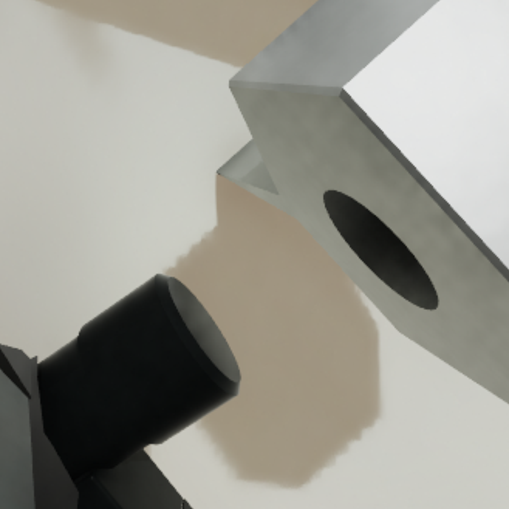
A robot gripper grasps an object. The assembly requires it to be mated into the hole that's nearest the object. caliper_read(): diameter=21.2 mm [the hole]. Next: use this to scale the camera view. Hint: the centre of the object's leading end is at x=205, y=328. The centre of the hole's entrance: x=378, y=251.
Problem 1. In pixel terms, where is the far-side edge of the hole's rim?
x=362, y=261
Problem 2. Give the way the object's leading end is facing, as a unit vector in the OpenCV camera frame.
[0.82, -0.55, -0.17]
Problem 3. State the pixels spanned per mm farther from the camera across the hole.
2.0
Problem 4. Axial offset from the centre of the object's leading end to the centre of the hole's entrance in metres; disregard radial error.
0.0238 m
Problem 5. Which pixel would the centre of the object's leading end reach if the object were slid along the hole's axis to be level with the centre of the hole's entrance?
x=353, y=195
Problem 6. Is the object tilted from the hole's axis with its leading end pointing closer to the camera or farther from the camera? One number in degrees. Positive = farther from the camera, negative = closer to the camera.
-10
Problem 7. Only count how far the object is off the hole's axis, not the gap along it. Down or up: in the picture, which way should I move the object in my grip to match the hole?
down
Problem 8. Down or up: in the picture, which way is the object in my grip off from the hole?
up
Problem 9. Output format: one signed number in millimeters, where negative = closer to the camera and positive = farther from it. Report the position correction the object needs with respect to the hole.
8.8
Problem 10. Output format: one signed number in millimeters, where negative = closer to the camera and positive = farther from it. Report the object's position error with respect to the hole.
-8.8
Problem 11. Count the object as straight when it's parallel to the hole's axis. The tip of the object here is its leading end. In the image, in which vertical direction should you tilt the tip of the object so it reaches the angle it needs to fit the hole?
Up
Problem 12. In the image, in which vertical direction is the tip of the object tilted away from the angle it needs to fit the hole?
Down
